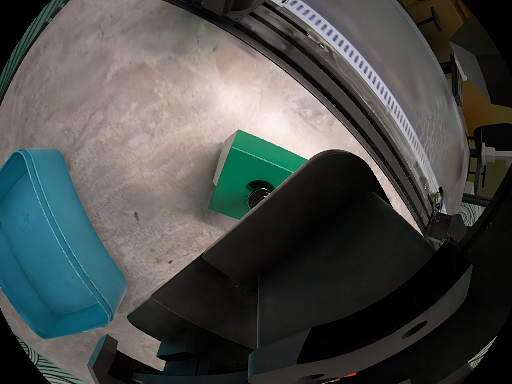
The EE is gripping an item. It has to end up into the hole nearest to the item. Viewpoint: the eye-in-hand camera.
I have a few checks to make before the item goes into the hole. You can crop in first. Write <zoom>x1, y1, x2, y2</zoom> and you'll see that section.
<zoom>210, 150, 310, 250</zoom>
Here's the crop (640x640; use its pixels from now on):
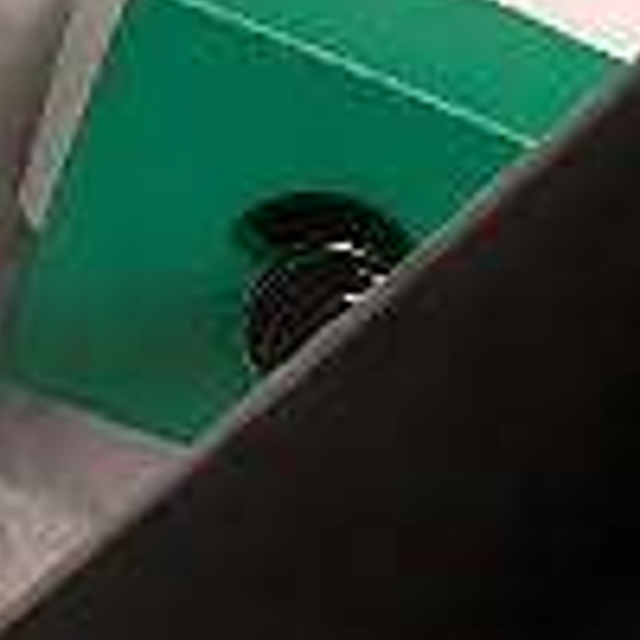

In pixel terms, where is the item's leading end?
[319, 301]

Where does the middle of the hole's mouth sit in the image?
[317, 277]

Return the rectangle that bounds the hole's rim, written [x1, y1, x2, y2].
[212, 191, 424, 355]

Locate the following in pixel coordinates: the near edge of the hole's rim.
[326, 192]

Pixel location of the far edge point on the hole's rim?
[310, 354]

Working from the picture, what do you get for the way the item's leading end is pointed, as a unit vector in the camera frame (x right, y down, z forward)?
[-0.20, -0.57, 0.80]

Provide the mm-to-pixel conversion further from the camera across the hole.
8.1

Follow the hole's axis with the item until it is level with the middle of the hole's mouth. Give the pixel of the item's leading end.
[322, 278]

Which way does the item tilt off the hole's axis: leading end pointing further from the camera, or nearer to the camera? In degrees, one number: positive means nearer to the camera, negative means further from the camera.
-5.0

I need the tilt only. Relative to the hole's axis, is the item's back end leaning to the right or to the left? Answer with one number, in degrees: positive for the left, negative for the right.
-15.6

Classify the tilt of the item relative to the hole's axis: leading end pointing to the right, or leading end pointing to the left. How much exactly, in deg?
Left, 15.6°

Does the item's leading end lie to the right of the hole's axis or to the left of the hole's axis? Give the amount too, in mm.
Right, 0.4 mm
